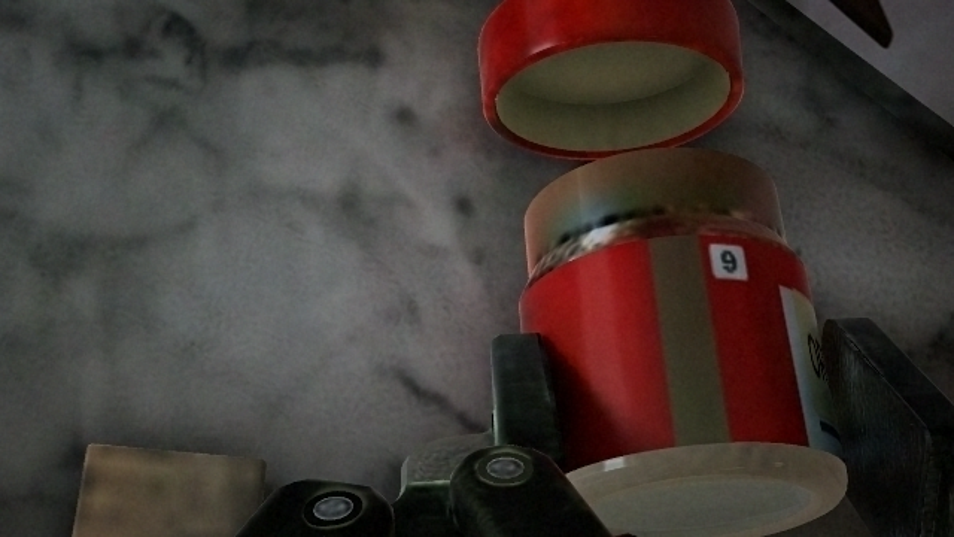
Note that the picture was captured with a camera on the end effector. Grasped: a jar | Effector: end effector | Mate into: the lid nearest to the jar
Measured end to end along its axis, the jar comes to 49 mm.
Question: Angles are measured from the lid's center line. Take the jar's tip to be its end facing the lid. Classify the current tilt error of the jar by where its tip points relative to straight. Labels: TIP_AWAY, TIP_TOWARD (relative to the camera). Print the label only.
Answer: TIP_AWAY
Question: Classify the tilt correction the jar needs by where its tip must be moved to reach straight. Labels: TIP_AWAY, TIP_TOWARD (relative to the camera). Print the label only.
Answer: TIP_TOWARD
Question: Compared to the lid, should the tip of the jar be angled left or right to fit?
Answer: Right.
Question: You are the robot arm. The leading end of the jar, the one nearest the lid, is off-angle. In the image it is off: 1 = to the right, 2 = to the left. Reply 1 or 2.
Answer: 2
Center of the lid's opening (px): (612, 104)
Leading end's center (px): (649, 214)
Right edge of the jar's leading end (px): (778, 197)
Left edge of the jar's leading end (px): (523, 230)
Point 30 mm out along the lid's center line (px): (627, 273)
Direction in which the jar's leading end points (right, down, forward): [-0.06, -0.90, 0.44]
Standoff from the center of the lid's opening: 20.6 mm
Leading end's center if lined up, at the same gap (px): (622, 218)
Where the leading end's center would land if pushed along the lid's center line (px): (638, 100)
